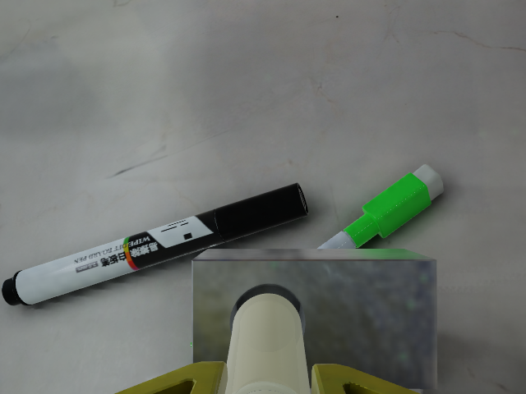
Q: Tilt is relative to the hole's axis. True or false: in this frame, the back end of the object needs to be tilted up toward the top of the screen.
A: True
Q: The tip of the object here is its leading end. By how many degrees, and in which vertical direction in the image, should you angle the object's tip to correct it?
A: 10° down
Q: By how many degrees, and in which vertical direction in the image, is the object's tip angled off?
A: 10° up
